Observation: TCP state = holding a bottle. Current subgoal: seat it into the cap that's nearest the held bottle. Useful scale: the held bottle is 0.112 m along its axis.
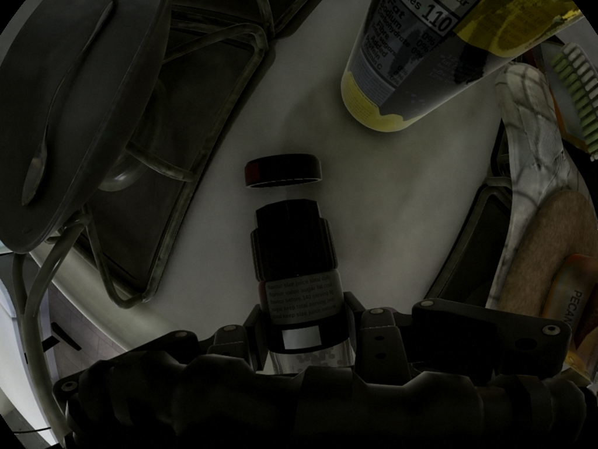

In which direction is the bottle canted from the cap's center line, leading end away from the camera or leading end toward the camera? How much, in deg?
Away, 19 degrees

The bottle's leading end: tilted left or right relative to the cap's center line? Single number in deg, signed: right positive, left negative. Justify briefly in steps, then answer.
Leading end at (286,210)
50 mm back along its center line: (302,304)
If it were straight, that would be at (296,297)
The difference has a component of 5.5 px right
At about 1.85 px/mm, that's 5.5 / 1.85 = 3.0 mm
Its back end leans asin(3.0 / 50) = 3° that way, so its leading end points left
Answer: -3

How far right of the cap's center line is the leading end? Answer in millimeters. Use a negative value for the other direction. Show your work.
Leading end at (286,210), cap at (284,183)
Gap along the axis ≈ 14.8 mm
Pushed straight in, it lands at (283,183)
Its miss has a component of 0.2 px left
Scale that way ≈ 1.86 px/mm
Offset = 0.2 / 1.86 = 0.1 mm
Answer: -0.1

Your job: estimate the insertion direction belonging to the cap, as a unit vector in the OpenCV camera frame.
[-0.10, -0.99, -0.10]

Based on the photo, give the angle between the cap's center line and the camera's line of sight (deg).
86 degrees

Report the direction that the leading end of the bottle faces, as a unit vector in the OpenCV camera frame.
[-0.17, -0.96, 0.22]

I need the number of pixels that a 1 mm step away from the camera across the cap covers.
0.1

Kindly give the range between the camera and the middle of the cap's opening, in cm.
13.2 cm

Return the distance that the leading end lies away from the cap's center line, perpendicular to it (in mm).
0.6 mm
